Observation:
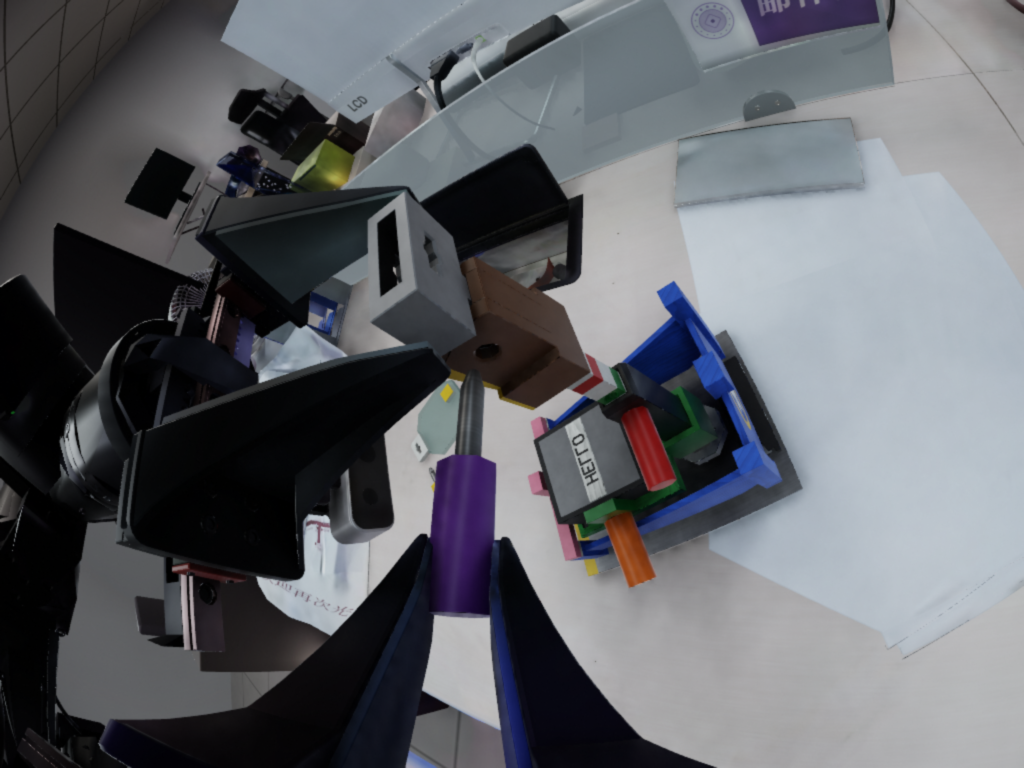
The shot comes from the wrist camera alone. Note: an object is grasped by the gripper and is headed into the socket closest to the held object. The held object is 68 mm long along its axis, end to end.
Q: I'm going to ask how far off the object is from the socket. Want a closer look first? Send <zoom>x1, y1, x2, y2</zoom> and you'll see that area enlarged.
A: <zoom>400, 320, 550, 470</zoom>
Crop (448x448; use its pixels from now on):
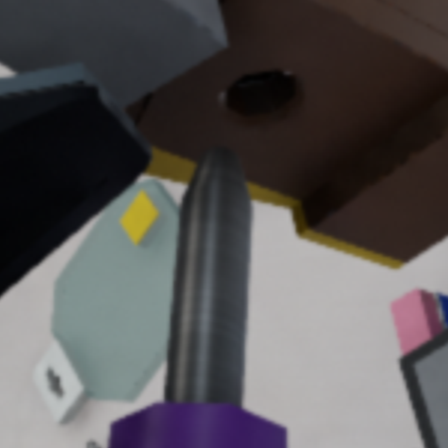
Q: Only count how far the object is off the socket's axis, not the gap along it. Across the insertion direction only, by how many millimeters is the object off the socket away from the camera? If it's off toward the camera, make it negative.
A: -3 mm
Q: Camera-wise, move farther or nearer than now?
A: Farther
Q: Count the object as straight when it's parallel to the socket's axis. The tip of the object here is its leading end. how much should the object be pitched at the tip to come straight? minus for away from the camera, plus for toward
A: +3°
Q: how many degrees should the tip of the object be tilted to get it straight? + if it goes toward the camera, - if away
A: +3°
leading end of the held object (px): (220, 155)
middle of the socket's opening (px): (261, 98)
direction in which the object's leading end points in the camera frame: [0.01, -0.82, 0.57]
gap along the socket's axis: 8 mm
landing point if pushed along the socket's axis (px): (206, 95)
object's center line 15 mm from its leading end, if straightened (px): (251, 287)
